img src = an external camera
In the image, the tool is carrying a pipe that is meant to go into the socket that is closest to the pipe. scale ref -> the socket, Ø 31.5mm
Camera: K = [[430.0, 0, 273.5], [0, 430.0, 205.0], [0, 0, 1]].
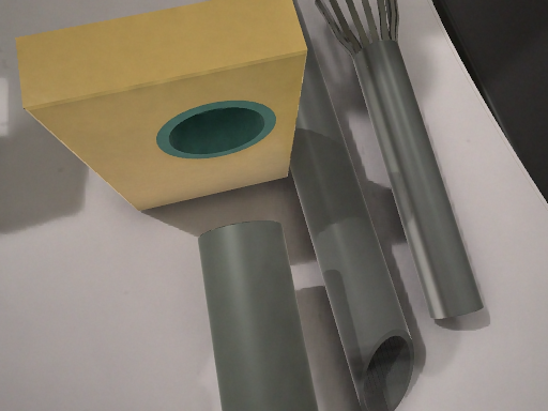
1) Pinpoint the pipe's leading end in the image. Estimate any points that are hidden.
[240, 232]
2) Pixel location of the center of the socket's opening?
[217, 133]
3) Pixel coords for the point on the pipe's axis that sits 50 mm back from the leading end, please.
[268, 396]
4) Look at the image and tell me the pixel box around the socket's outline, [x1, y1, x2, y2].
[168, 107, 264, 154]
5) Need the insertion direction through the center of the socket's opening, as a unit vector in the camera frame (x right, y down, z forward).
[-0.24, -0.94, 0.25]
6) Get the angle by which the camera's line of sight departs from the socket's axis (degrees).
64 degrees
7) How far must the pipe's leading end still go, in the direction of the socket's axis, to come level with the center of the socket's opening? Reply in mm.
32.4 mm
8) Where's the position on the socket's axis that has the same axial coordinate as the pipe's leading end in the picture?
[239, 227]
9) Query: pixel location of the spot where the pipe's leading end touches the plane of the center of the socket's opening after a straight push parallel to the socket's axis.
[219, 142]
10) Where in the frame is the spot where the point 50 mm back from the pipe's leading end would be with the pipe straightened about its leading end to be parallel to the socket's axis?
[278, 394]
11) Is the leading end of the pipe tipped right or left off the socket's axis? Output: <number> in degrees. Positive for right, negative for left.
+3
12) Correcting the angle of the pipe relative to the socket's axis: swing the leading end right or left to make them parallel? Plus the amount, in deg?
left, 3 degrees
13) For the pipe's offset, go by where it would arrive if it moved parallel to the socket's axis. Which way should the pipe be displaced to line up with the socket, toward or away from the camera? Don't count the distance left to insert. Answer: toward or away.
toward
